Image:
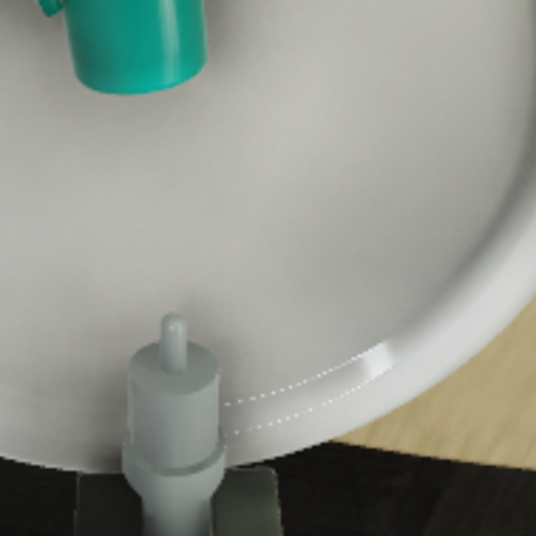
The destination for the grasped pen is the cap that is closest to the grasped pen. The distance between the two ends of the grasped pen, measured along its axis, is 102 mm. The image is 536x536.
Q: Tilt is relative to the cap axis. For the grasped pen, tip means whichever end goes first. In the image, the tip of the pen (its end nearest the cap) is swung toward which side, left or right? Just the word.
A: right

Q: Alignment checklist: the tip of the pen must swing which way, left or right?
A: left

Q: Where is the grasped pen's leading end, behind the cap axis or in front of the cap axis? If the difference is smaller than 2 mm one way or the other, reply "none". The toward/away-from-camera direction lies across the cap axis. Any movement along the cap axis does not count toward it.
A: none
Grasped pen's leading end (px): (173, 314)
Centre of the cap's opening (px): (140, 65)
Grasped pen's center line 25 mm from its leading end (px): (174, 498)
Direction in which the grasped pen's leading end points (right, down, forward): [-0.01, -0.87, -0.50]
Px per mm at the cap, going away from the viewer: 4.6
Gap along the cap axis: 28 mm
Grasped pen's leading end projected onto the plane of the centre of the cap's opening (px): (139, 65)
